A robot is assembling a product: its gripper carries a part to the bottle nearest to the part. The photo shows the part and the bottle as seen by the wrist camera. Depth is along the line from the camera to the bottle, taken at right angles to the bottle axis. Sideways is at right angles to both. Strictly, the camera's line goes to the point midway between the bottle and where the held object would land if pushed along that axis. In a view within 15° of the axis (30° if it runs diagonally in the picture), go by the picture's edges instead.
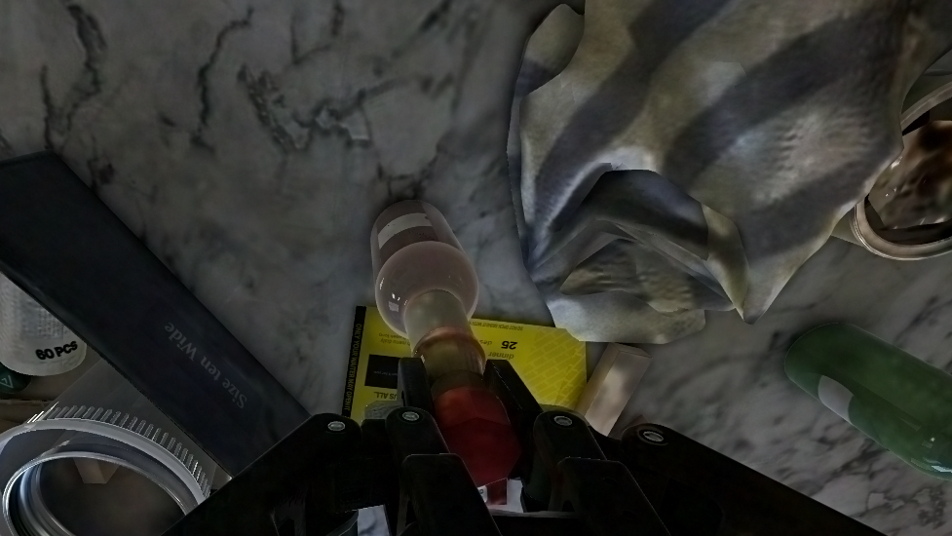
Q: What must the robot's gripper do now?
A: Move the part 5 mm away from the viewer. Then slide it straight on.
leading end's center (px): [465, 421]
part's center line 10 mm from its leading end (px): [472, 443]
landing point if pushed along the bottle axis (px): [453, 382]
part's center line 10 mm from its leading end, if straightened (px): [471, 443]
